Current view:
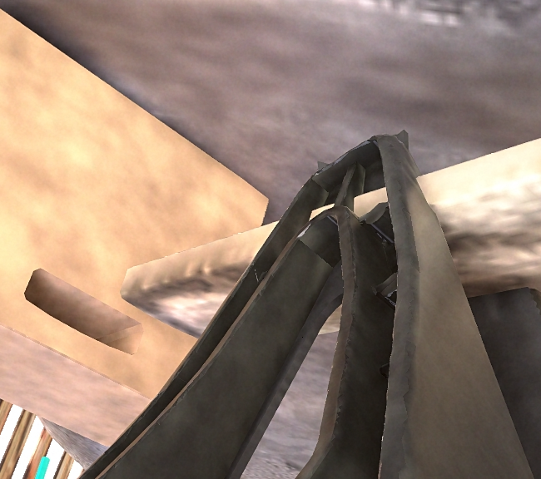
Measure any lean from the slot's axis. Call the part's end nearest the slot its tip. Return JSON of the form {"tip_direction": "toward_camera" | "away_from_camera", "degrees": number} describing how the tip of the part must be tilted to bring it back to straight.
{"tip_direction": "toward_camera", "degrees": 4}
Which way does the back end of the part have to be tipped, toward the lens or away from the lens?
Away from the lens
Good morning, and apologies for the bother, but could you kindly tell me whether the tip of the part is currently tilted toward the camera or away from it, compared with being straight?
Away
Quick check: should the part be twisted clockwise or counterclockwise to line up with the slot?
clockwise
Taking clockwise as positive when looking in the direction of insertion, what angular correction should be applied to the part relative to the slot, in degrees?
3°
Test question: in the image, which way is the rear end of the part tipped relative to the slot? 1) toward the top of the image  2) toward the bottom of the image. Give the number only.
2
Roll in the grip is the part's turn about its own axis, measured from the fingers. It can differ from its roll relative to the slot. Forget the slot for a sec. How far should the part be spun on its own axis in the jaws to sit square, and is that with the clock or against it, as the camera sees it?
8 degrees with the clock
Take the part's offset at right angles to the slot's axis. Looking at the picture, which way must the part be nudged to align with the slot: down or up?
Up
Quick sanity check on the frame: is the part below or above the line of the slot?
Below
